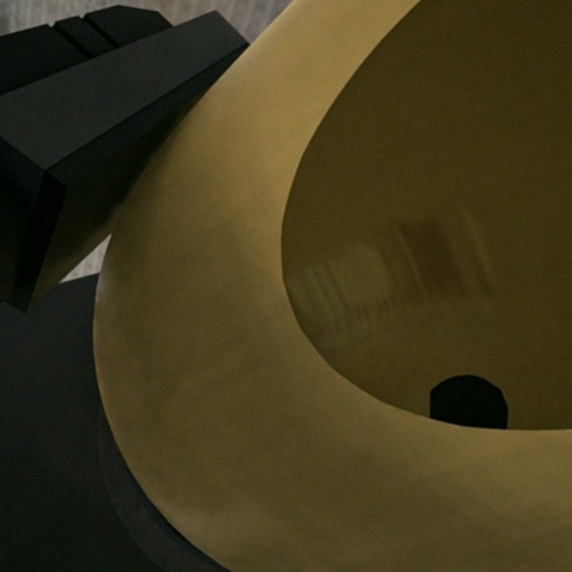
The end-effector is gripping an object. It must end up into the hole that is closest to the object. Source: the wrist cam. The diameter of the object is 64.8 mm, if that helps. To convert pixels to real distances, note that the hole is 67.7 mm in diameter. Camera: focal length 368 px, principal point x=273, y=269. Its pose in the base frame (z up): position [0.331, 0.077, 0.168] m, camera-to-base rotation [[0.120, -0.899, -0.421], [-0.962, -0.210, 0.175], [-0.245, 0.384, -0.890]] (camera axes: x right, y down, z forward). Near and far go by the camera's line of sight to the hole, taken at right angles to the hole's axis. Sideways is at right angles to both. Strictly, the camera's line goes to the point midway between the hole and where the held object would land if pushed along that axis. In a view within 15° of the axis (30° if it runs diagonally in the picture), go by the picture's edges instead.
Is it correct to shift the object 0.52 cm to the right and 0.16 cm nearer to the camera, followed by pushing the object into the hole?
No. Swing the object's tail end 14° to the left, pivoting on its leading end. Then make that move, and guide it straight in.
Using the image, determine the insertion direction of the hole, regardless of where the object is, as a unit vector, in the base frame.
[-0.87, 0.19, -0.45]
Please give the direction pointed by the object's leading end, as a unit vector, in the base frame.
[-0.77, 0.41, -0.48]
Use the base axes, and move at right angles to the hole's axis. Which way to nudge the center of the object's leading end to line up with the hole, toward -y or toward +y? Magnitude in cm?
0.48 cm -y
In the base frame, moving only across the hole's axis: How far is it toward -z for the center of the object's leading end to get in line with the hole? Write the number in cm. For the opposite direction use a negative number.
-0.17
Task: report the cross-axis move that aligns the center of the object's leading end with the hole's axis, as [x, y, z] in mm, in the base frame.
[-1.9, -4.8, 1.7]
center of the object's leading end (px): x=261, y=361
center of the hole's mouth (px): x=271, y=392
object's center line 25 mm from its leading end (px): x=314, y=328
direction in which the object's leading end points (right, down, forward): [-0.37, 0.42, 0.83]
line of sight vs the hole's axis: 19°
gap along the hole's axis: 1.02 cm
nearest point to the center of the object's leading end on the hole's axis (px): x=279, y=378
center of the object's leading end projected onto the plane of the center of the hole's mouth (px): x=255, y=376
